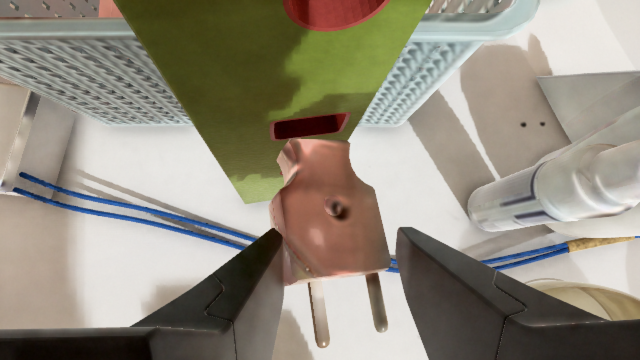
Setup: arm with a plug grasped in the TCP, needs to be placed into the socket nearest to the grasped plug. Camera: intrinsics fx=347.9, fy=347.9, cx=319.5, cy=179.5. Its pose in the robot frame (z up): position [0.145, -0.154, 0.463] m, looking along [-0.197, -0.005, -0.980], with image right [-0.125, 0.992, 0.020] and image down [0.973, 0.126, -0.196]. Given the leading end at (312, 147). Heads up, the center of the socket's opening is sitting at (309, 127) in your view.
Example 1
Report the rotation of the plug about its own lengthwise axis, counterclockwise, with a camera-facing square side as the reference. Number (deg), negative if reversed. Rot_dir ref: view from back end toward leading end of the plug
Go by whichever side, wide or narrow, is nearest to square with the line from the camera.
-24

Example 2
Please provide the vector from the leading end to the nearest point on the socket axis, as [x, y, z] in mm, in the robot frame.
[-0.1, 0.2, -0.4]

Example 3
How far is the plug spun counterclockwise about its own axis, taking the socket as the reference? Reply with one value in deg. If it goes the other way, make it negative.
-16

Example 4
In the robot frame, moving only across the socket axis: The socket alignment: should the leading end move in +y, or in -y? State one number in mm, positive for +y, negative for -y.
0

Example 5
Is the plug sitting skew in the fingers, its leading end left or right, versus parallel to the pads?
left

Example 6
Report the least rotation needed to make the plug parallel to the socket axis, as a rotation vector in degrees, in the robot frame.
[-3, 9, 1]

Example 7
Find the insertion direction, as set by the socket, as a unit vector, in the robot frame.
[-0.95, -0.30, 0.00]

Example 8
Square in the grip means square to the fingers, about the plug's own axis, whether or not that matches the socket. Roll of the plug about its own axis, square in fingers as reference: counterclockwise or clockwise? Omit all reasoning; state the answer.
clockwise

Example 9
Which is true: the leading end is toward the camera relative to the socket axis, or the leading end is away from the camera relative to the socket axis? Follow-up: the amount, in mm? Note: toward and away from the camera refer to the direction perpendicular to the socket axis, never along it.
0 mm

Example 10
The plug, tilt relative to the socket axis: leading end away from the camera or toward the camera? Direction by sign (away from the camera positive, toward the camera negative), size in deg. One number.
10

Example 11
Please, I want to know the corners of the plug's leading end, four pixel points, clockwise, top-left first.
(286, 135), (351, 137), (333, 158), (274, 157)

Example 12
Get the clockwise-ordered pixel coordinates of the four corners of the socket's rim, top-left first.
(273, 122), (347, 113), (338, 131), (274, 140)

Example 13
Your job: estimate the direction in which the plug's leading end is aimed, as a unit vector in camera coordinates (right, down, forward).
[-0.17, -0.92, 0.36]

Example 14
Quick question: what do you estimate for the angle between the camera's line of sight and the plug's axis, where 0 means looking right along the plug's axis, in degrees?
64 degrees

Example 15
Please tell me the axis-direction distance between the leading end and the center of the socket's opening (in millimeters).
7 mm

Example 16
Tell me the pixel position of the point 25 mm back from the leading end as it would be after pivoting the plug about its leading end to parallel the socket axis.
(325, 222)
